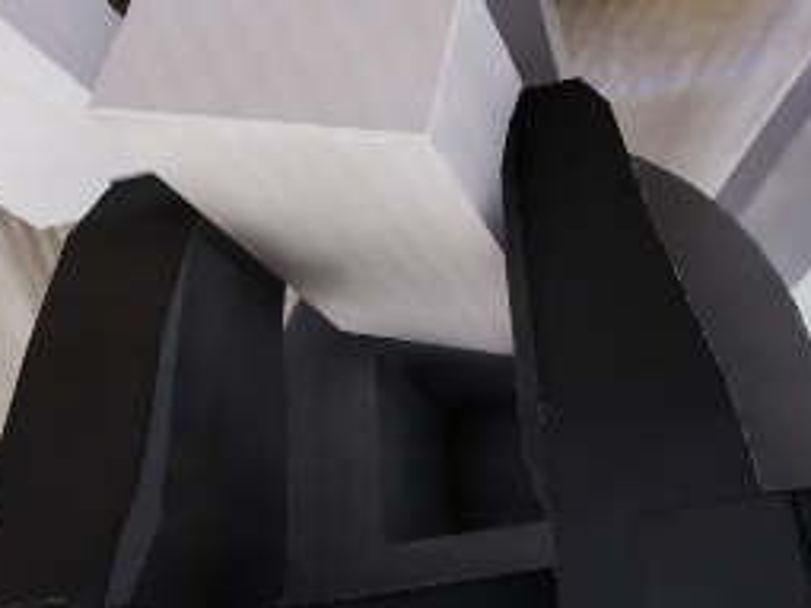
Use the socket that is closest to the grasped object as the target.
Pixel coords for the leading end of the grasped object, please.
(467, 283)
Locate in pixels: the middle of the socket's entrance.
(526, 417)
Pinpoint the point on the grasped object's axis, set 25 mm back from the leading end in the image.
(406, 205)
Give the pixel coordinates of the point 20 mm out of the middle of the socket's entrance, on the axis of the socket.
(482, 372)
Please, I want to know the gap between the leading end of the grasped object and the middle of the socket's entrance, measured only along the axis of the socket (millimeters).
2.0
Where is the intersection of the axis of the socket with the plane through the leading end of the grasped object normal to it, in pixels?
(522, 413)
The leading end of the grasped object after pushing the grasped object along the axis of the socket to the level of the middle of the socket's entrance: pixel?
(471, 288)
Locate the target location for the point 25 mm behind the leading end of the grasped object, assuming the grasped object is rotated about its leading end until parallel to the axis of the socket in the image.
(405, 206)
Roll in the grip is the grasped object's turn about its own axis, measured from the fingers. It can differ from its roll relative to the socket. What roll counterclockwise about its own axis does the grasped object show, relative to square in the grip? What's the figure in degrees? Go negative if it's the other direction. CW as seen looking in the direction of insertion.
-17
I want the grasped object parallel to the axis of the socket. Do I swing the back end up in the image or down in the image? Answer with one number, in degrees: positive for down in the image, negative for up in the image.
0
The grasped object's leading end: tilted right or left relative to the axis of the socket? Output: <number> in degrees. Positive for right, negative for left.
0
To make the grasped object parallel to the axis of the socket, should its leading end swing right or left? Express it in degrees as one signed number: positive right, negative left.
0
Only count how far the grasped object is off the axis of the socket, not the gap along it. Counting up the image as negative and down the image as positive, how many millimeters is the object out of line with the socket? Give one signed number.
-14.3 mm
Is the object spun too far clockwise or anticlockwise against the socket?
clockwise
